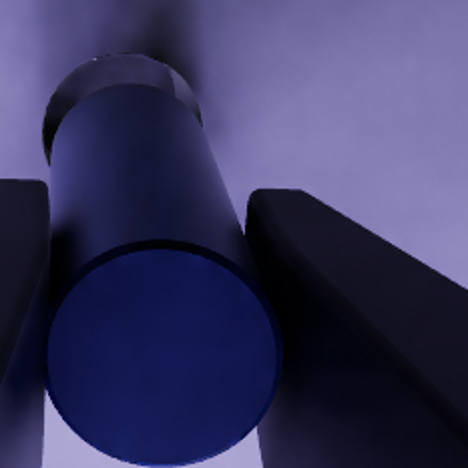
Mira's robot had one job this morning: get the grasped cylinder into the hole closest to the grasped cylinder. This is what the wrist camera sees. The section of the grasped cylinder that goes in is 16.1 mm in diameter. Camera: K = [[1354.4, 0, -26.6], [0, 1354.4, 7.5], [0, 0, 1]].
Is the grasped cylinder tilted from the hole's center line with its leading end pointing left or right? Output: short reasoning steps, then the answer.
Leading end at (129, 159)
30 mm back along its center line: (146, 258)
If it were straight, that would be at (190, 257)
The difference has a component of 43.9 px left
At about 12.34 px/mm, that's 43.9 / 12.34 = 3.6 mm
Its back end leans asin(3.6 / 30) = 7° that way, so its leading end points right
Answer: Right
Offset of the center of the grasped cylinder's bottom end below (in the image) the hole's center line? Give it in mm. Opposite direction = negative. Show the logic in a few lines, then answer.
Leading end at (129, 159), hole at (122, 132)
Gap along the axis ≈ 4.8 mm
Pushed straight in, it lands at (122, 147)
Its miss has a component of 14.5 px down in the image
Scale that way ≈ 9.22 px/mm
Offset = 14.5 / 9.22 = 1.6 mm
Answer: 1.6
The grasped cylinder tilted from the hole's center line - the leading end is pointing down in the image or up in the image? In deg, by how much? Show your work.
Leading end at (129, 159)
30 mm back along its center line: (146, 258)
If it were straight, that would be at (190, 257)
The difference has a component of 1.7 px down in the image
At about 11.95 px/mm, that's 1.7 / 11.95 = 0.1 mm
Its back end leans asin(0.1 / 30) = 0° that way
Answer: 0°
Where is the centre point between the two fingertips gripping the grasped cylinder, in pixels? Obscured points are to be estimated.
(125, 247)
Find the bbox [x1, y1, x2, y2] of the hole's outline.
[43, 55, 201, 208]
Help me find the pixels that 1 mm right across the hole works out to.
9.4
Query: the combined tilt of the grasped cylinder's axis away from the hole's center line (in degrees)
7°
